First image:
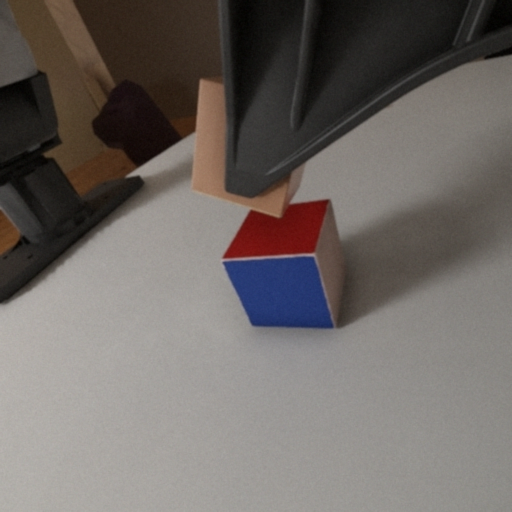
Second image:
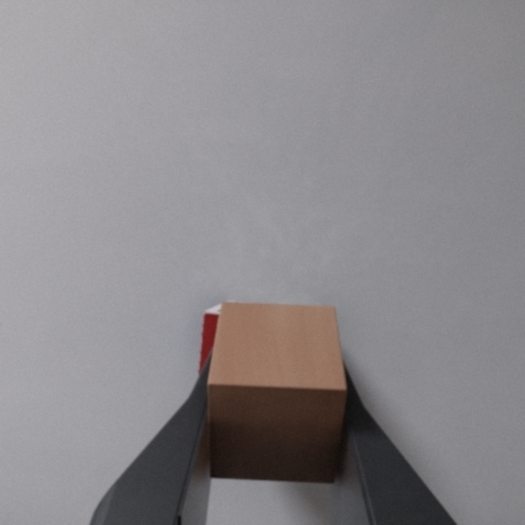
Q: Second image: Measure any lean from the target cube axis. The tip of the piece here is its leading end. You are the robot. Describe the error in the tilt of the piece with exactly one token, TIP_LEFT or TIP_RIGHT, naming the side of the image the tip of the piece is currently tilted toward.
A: TIP_LEFT

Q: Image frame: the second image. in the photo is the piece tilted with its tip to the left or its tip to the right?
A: left

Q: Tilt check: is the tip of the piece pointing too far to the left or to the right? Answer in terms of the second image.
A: left

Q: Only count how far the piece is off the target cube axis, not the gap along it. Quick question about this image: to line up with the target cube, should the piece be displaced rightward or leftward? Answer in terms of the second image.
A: It should be displaced leftward.

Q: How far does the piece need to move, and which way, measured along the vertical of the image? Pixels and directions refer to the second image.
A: 11.2 mm toward the bottom

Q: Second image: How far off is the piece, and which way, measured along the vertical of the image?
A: 11.2 mm toward the top

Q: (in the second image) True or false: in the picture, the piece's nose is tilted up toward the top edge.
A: True
